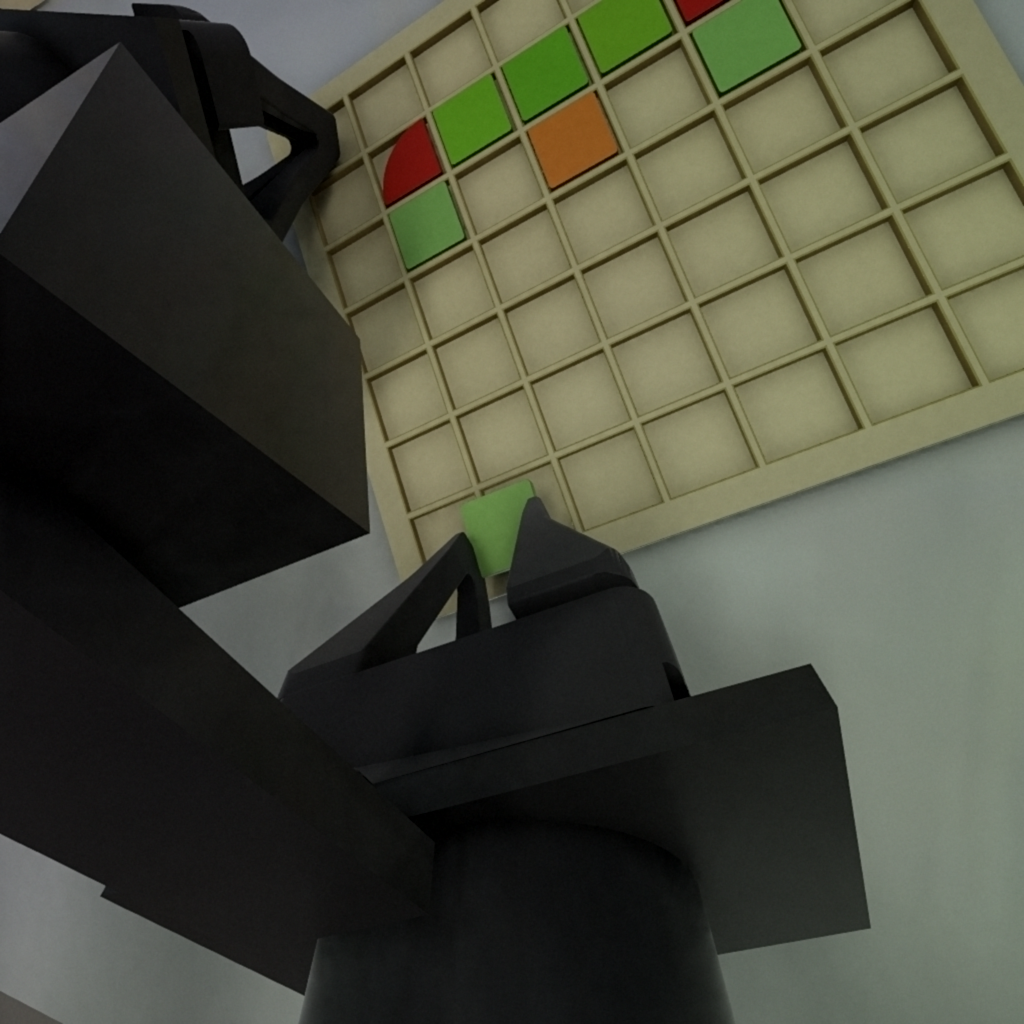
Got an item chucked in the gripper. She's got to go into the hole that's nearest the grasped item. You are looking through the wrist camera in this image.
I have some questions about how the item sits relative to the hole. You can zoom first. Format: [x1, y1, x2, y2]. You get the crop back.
[370, 450, 590, 670]
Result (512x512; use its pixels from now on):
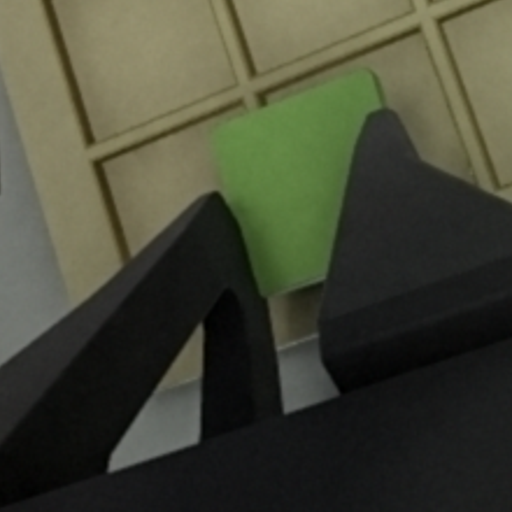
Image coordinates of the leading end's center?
(320, 185)
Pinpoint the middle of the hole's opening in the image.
(364, 142)
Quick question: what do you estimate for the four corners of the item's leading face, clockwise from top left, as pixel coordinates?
(218, 132), (378, 70), (431, 242), (264, 300)
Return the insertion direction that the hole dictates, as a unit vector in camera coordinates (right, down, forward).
[0.31, 0.06, 0.95]
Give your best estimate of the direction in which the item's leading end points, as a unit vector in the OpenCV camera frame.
[0.33, 0.15, 0.93]
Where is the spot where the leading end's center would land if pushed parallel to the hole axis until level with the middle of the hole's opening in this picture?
(344, 187)
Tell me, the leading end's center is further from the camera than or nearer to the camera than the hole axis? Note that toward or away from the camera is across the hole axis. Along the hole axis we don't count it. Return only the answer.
Further
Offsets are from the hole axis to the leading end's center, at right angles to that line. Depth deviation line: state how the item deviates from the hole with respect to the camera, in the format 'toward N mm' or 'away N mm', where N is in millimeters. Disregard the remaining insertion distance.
away 2.0 mm
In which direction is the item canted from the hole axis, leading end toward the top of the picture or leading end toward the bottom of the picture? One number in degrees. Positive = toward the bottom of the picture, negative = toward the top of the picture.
5
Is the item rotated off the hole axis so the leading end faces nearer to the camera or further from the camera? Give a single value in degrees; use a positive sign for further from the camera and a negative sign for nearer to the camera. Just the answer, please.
-3
